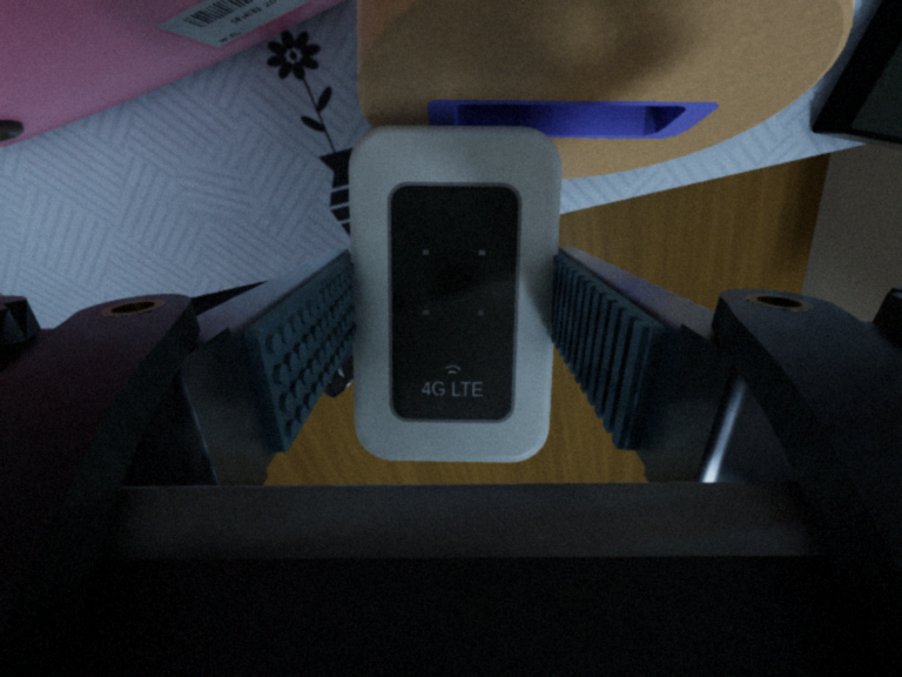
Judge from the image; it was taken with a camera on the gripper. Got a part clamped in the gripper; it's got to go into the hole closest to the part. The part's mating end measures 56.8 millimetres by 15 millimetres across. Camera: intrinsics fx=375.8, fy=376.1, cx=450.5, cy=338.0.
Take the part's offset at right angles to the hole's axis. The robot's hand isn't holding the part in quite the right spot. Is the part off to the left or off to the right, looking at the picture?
It's off to the left.
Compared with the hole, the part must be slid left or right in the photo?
Right
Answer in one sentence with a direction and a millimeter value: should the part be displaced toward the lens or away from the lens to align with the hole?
It should be displaced 4.2 mm away from the lens.
